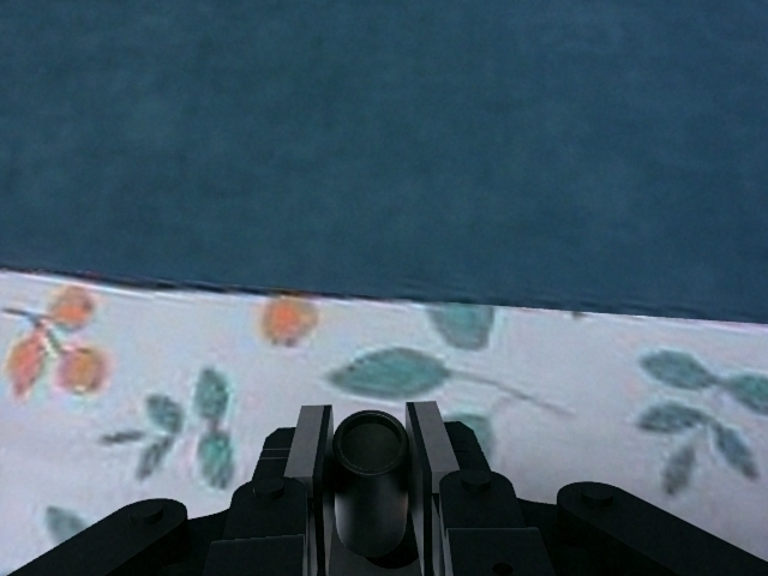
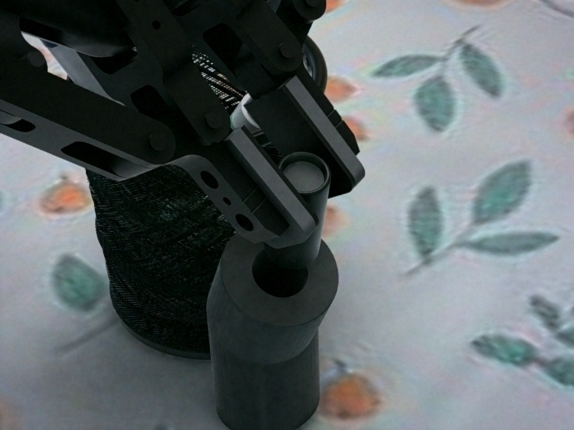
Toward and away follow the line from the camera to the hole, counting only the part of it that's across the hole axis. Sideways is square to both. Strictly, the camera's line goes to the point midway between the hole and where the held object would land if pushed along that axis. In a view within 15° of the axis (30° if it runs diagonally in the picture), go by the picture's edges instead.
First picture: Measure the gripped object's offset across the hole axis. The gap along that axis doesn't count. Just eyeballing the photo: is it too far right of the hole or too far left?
It's too far left.
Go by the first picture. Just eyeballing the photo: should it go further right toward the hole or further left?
It should go further right.
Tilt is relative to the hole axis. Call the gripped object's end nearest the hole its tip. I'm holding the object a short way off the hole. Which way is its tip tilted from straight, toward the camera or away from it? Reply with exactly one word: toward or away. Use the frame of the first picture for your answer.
away
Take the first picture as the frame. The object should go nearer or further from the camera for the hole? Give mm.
Further, 1.9 mm.
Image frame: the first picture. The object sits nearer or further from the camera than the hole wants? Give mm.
Nearer, 1.9 mm.
